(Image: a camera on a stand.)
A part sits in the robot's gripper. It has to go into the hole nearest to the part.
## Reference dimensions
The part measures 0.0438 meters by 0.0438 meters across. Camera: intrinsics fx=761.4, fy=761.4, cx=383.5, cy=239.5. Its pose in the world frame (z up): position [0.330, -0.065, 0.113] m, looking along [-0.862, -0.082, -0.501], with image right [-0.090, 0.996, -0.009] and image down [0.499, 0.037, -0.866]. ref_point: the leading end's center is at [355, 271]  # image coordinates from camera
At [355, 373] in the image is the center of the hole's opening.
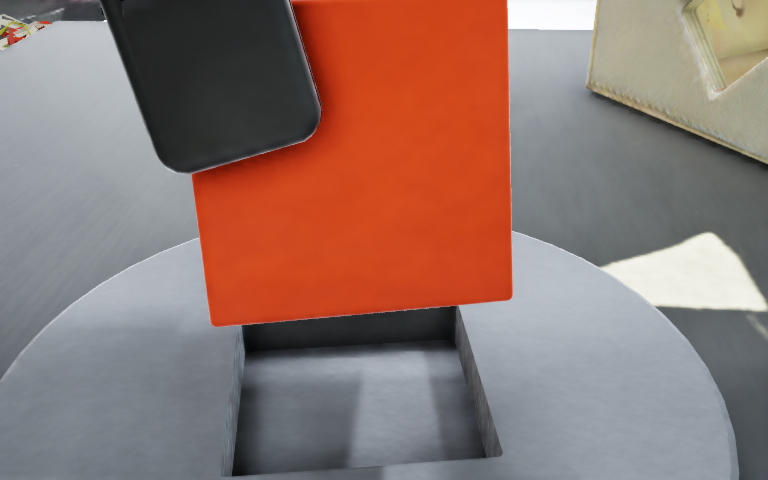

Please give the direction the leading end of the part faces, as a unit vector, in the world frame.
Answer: [0.25, 0.08, -0.96]
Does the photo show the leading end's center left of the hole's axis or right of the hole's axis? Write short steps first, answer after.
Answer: Leading end at [355, 271], hole at [355, 373]
Gap along the axis ≈ 22.2 mm
Pushed straight in, it lands at [358, 372]
Its miss has a component of 3.8 px right
Scale that way ≈ 5.4 px/mm
Offset = 3.8 / 5.4 = 0.7 mm
=> Right
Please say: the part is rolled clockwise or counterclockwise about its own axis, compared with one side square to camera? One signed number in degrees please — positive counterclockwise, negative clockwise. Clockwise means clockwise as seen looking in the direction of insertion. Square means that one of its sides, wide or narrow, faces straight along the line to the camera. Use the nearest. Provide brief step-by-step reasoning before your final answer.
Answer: Across its leading end, its midline runs from [226, 282] to [481, 260]
Square to the camera, that would run from [226, 281] to [482, 261]
So it's rolled about 2° counterclockwise
=> 2
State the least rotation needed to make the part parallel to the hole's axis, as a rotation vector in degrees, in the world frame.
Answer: [-4, 15, 0]
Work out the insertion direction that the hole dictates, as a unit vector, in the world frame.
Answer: [0.00, 0.00, -1.00]
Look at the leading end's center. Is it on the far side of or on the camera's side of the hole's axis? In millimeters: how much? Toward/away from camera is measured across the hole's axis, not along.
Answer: Far side, 0.4 mm
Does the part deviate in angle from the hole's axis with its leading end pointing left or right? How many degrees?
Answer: Right, 2 degrees
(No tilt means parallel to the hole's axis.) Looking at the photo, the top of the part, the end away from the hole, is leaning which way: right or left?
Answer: left
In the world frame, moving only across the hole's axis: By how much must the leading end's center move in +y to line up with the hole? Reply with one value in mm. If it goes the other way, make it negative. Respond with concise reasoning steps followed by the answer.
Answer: Move right ≈ -0.7 mm, along [-0.14, 0.99, 0.00]
Move away from the camera ≈ -0.4 mm, along [-0.99, -0.14, 0.00]
y: -0.7 × 0.99 + -0.4 × -0.14 = -0.6 mm
=> -0.6
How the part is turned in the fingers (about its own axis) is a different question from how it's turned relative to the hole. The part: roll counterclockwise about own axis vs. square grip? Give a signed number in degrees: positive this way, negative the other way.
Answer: 1
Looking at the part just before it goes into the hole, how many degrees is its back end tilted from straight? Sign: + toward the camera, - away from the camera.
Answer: -15°
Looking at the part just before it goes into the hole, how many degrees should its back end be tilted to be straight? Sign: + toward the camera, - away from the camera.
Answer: +15°
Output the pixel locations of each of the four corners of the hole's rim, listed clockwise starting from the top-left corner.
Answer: [240, 310], [456, 297], [504, 456], [218, 477]
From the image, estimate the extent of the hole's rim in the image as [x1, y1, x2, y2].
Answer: [218, 297, 504, 477]
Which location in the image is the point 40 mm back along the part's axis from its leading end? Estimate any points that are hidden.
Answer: [337, 28]
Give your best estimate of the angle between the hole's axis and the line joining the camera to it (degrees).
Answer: 50 degrees
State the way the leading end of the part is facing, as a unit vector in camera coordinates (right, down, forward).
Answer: [0.06, 0.96, 0.26]
